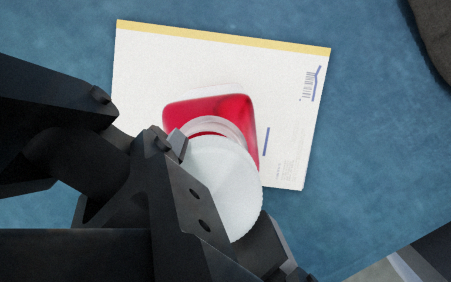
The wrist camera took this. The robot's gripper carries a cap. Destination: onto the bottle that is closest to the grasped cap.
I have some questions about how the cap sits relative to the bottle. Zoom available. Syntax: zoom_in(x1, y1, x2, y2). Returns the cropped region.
zoom_in(130, 90, 280, 240)
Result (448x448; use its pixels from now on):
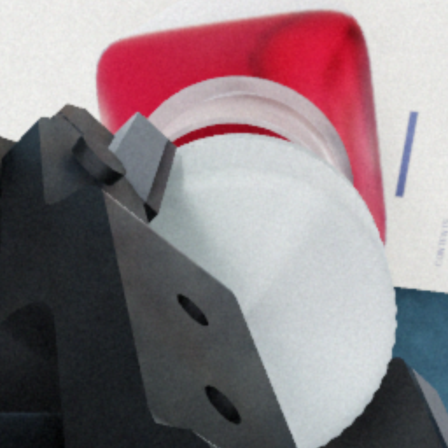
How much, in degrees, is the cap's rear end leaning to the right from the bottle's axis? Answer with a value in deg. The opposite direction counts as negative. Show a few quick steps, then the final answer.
Leading end at (240, 274)
10 mm back along its center line: (238, 301)
If it were straight, that would be at (237, 300)
The difference has a component of 0.6 px to the right
At about 7.59 px/mm, that's 0.6 / 7.59 = 0.1 mm
Its rear end leans asin(0.1 / 10) = 1° that way, so its leading end points to the left
Answer: 1
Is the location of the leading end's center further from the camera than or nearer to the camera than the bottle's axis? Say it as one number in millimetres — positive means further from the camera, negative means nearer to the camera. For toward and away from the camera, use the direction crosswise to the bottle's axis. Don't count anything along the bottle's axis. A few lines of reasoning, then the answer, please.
Leading end at (240, 274), bottle at (232, 226)
Gap along the axis ≈ 14.1 mm
Pushed straight on, it lands at (244, 243)
Its miss has a component of 15.7 px further from the camera
Scale that way ≈ 6.16 px/mm
Offset = 15.7 / 6.16 = 2.5 mm
Answer: 2.5
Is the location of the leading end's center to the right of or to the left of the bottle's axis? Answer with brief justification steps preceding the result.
Leading end at (240, 274), bottle at (232, 226)
Gap along the axis ≈ 14.1 mm
Pushed straight on, it lands at (244, 243)
Its miss has a component of 14.2 px to the right
Scale that way ≈ 6.45 px/mm
Offset = 14.2 / 6.45 = 2.2 mm
Answer: right
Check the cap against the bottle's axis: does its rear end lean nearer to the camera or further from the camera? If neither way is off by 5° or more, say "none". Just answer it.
none
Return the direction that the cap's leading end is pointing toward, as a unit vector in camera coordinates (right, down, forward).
[-0.01, -0.24, 0.97]
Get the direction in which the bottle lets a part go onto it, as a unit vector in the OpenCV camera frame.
[0.00, -0.22, 0.97]
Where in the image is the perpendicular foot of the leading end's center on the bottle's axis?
(227, 255)
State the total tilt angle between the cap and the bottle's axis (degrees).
1
